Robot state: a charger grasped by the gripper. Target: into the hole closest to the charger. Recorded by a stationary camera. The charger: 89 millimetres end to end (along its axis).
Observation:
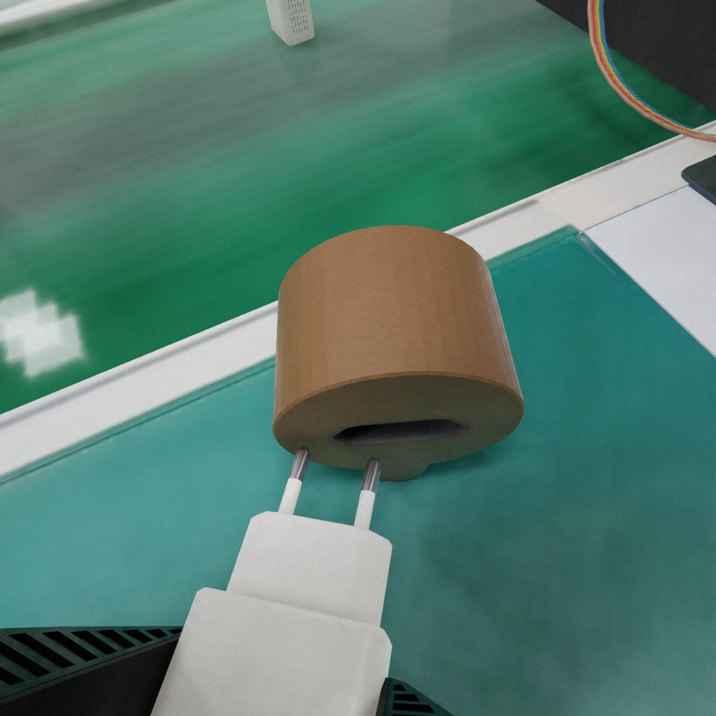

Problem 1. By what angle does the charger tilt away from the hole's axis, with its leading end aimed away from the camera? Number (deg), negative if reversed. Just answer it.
6

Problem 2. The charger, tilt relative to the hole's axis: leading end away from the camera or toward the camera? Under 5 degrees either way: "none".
Away

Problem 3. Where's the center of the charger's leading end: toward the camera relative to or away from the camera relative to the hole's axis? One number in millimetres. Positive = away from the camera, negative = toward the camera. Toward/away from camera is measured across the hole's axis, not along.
-2

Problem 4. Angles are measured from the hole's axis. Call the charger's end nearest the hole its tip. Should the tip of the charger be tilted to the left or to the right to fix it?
The tip should be tilted to the left.

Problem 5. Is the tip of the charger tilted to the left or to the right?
The tip is tilted to the right.
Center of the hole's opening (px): (397, 432)
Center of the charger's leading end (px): (339, 453)
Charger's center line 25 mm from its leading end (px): (314, 554)
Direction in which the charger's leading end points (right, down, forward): [0.20, -0.79, 0.58]
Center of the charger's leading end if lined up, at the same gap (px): (399, 451)
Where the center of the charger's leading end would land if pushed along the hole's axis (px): (338, 434)
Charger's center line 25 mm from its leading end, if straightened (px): (343, 559)
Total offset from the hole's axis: 16 mm
